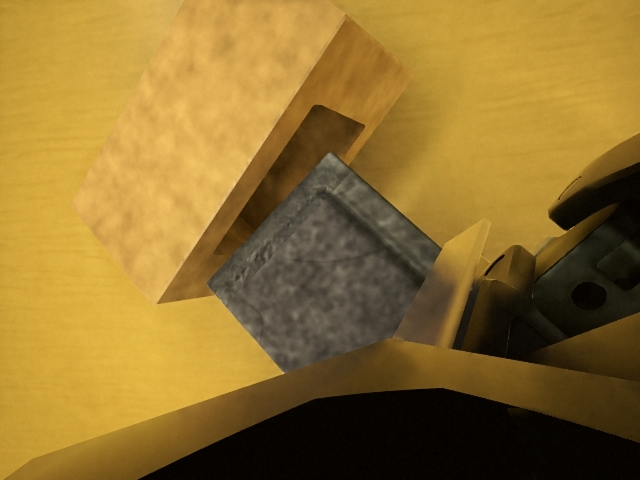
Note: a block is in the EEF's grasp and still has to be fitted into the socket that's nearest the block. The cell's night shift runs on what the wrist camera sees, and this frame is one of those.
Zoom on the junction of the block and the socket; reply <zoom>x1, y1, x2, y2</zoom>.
<zoom>170, 50, 490, 370</zoom>
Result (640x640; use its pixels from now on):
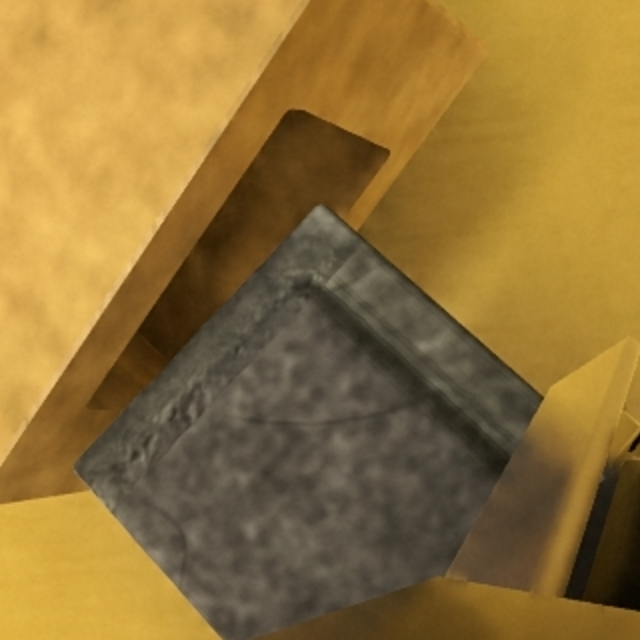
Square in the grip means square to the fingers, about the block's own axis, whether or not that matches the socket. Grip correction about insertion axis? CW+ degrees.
-8°
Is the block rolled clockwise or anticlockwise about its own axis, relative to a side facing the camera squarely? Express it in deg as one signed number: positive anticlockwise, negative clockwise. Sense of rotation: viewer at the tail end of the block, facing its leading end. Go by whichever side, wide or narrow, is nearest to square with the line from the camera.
4
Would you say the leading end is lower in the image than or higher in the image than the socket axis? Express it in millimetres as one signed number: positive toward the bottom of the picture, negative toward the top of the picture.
10.4
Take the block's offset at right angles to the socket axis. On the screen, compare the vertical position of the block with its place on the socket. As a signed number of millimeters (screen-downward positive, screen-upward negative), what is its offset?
+10.4 mm
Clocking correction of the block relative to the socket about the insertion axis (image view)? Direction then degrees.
CCW 17 deg
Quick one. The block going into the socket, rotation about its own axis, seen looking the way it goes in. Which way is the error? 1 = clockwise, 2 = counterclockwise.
1
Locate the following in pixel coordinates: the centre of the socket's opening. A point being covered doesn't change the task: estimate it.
[244, 275]
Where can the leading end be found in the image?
[229, 358]
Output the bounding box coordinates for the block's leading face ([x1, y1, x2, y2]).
[63, 194, 368, 492]
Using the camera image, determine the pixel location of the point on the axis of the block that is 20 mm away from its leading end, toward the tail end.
[321, 450]
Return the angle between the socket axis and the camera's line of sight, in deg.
64
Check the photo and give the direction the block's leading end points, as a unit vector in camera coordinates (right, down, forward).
[-0.67, -0.66, 0.34]
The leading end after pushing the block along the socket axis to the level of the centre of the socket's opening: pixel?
[196, 326]
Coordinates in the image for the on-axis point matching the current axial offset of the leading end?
[277, 306]
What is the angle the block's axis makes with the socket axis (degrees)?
1
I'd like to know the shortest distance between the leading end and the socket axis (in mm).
10.4
